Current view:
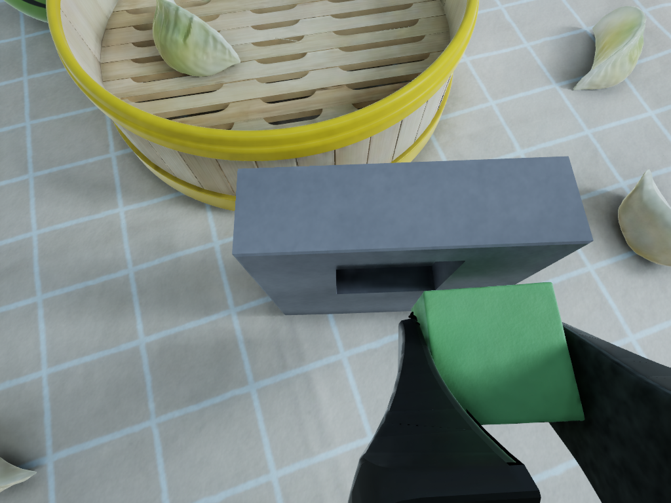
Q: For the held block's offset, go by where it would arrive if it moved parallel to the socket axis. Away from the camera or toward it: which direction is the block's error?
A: Toward the camera.
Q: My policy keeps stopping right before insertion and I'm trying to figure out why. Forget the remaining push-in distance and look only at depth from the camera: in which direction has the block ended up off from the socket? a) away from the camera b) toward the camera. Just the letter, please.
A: b
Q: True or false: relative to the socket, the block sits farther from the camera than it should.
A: False
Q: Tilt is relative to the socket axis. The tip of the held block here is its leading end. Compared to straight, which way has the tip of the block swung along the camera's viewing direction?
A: Toward the camera
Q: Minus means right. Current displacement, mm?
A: -24.7 mm
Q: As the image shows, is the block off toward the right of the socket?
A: Yes
